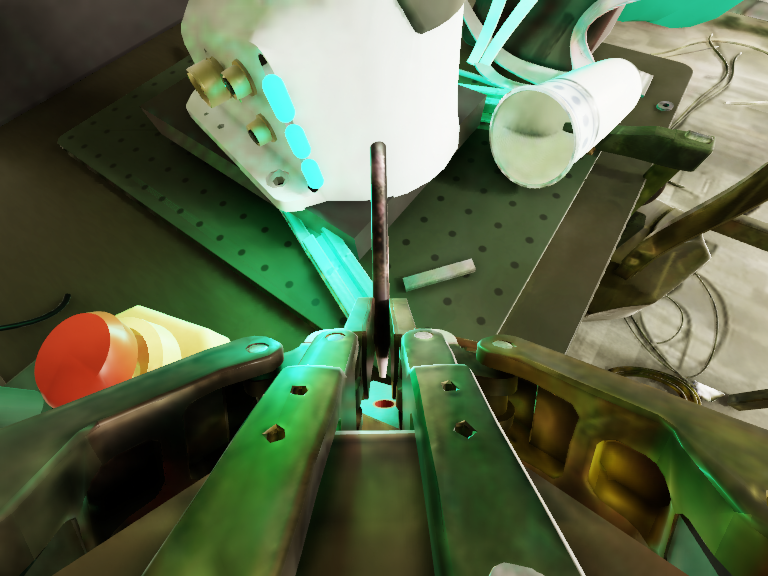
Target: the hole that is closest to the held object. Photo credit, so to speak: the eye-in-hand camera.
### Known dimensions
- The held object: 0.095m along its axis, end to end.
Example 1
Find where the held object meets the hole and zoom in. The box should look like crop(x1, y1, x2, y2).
crop(330, 290, 470, 430)
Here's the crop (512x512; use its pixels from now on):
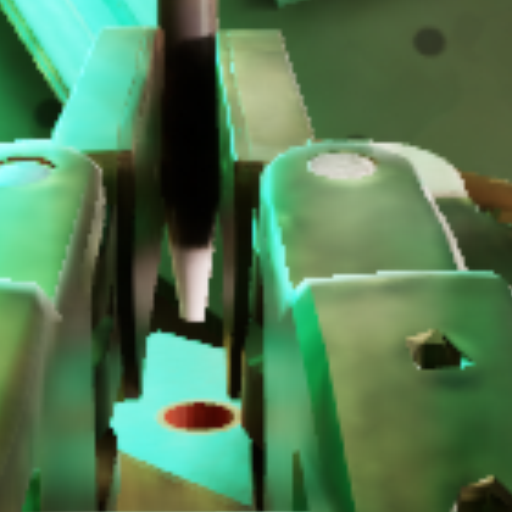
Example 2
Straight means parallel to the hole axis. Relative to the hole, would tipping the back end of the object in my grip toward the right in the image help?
No
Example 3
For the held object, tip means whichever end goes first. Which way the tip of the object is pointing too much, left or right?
It points too much to the left.
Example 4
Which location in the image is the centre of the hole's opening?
x=199, y=416
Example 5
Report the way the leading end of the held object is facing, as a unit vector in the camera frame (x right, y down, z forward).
[0.02, 1.00, -0.01]
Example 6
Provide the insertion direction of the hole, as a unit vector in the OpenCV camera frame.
[0.08, 1.00, 0.01]
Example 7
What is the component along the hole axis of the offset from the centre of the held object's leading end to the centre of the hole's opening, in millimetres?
10.8
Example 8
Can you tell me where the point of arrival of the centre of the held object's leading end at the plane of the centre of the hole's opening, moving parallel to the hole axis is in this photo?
x=200, y=417
